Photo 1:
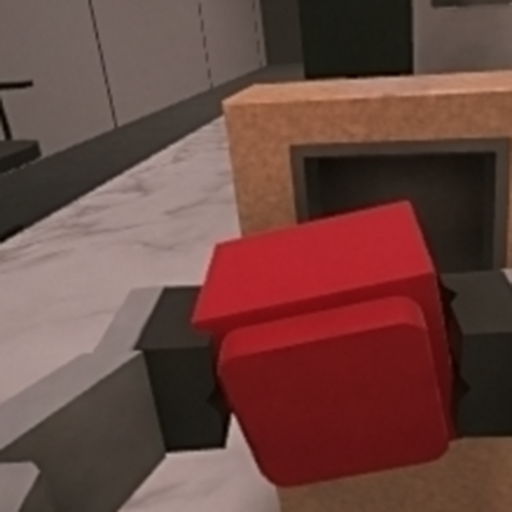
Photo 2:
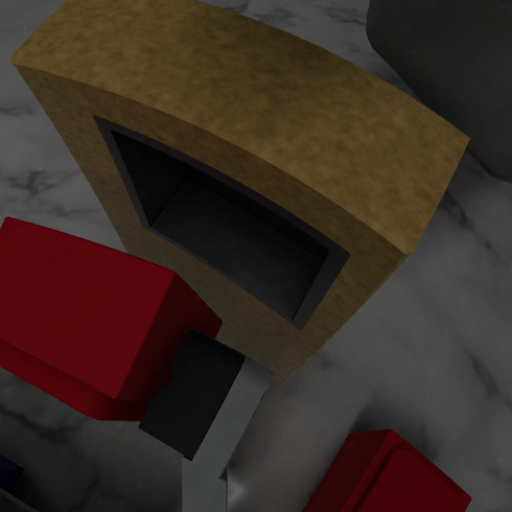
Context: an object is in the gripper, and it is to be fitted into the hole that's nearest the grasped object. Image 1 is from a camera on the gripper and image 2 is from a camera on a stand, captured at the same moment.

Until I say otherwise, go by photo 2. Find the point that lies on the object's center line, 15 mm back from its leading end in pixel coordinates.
(89, 344)
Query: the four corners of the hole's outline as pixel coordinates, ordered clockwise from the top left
(109, 128), (330, 249), (292, 320), (149, 226)
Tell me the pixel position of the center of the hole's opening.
(218, 232)
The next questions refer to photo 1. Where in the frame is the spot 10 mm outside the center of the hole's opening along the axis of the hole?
(398, 266)
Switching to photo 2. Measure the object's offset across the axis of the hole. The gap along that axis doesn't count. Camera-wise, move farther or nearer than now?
Nearer
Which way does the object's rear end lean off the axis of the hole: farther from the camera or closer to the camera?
farther
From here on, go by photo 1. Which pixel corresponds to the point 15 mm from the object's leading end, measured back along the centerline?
(336, 363)
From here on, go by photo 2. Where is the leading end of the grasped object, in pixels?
(124, 268)
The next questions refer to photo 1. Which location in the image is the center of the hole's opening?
(399, 241)
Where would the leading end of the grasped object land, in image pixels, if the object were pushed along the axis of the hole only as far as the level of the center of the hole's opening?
(342, 264)
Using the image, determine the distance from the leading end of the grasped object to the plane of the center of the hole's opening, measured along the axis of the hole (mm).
13
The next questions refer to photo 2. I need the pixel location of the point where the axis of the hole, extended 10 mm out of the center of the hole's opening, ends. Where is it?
(185, 278)
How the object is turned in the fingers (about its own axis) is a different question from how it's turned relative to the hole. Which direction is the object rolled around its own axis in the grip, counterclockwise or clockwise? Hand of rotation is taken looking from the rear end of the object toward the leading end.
counterclockwise
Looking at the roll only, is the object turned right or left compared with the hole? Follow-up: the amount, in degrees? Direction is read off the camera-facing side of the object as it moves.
9 deg left
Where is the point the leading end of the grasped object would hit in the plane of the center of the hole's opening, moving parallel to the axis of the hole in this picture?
(165, 212)
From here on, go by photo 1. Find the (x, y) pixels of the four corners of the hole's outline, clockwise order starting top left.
(302, 156), (496, 150), (491, 321), (317, 318)
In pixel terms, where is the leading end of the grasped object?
(332, 299)
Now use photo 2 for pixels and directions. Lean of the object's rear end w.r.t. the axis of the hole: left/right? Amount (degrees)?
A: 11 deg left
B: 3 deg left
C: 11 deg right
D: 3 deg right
C
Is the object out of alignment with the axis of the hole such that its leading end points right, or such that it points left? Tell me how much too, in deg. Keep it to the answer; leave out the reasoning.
11 deg left
